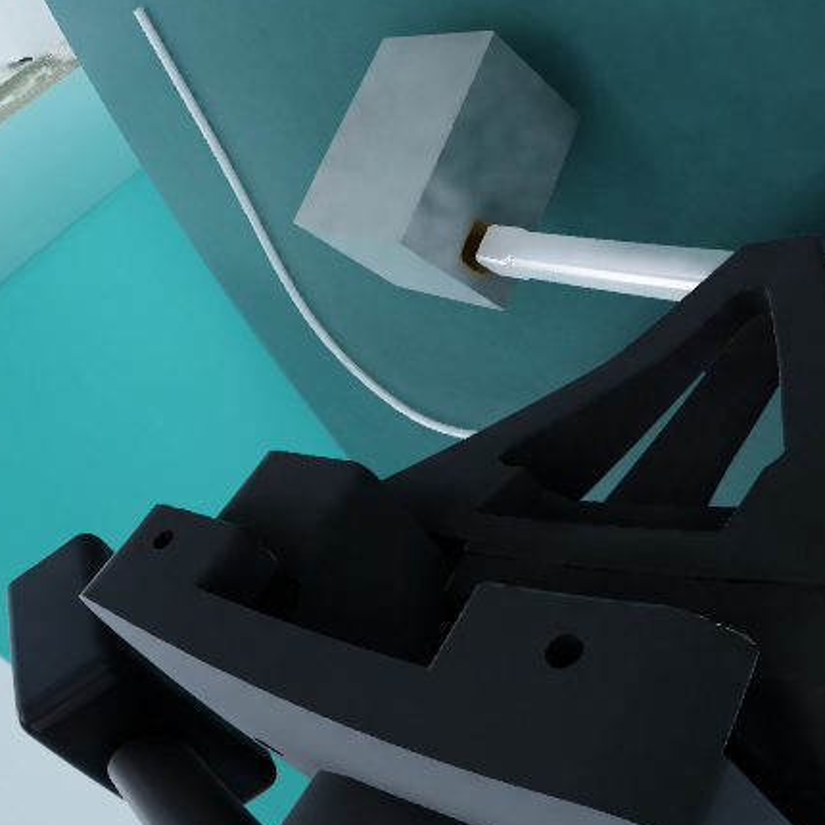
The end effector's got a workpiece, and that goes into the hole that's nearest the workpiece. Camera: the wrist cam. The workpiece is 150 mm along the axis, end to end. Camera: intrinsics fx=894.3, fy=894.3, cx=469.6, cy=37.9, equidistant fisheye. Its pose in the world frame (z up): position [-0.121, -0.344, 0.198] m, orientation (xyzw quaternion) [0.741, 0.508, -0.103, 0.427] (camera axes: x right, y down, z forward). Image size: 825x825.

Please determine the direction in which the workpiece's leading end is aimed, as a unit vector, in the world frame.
[0.03, -1.00, -0.09]
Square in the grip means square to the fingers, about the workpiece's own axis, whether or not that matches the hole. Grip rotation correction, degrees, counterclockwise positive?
-24°
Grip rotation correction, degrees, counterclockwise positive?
-24°
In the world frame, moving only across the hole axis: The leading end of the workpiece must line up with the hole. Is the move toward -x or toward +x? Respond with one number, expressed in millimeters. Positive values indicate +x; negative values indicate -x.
0
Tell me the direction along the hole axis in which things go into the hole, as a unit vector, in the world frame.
[-0.09, -1.00, 0.00]
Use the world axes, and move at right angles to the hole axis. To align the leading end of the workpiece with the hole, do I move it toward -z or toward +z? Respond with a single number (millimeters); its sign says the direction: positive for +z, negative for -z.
1
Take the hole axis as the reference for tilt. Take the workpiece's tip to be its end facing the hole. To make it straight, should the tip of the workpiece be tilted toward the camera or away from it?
The tip should be tilted 9° toward the camera.
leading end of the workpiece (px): [493, 249]
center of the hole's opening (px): [481, 248]
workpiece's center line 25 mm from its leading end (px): [567, 259]
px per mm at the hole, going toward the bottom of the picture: 4.3
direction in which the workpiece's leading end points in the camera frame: [-0.59, 0.10, 0.80]
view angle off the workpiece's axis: 38°
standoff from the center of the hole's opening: 3 mm
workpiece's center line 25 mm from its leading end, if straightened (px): [579, 263]
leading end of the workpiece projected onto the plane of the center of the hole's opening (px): [483, 247]
